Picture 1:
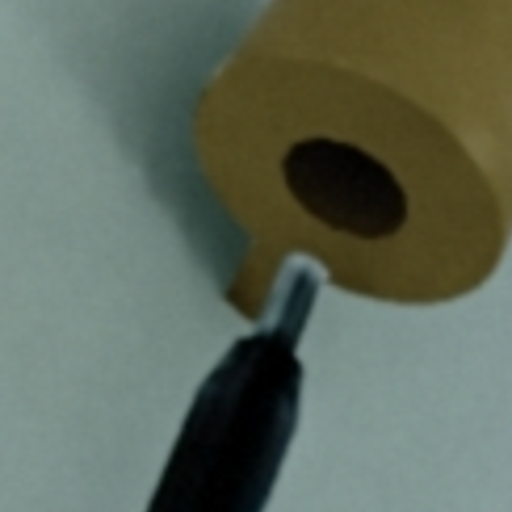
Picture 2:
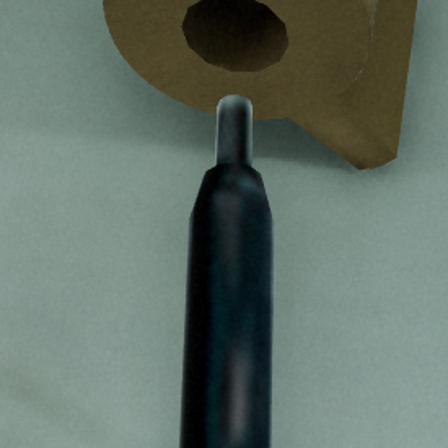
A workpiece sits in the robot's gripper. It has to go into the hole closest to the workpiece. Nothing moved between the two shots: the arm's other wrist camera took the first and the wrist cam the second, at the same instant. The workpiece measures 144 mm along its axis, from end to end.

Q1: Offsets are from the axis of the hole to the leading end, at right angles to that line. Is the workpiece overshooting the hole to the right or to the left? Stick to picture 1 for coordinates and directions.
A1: right

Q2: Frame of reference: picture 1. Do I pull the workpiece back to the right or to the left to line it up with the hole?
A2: left

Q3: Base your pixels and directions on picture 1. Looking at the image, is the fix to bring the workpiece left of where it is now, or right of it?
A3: The fix is to bring it left.

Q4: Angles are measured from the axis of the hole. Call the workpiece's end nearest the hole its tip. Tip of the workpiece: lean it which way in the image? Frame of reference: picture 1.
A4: Right

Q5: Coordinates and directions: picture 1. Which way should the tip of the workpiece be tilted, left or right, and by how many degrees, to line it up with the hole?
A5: Right, 8 degrees

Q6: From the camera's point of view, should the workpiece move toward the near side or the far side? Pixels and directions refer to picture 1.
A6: Toward the near side.

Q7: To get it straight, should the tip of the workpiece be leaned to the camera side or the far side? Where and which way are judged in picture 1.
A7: Lean it 4° to the far side.

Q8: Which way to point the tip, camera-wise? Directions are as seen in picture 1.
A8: Away from the camera.

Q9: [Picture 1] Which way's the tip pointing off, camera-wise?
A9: Toward the camera.
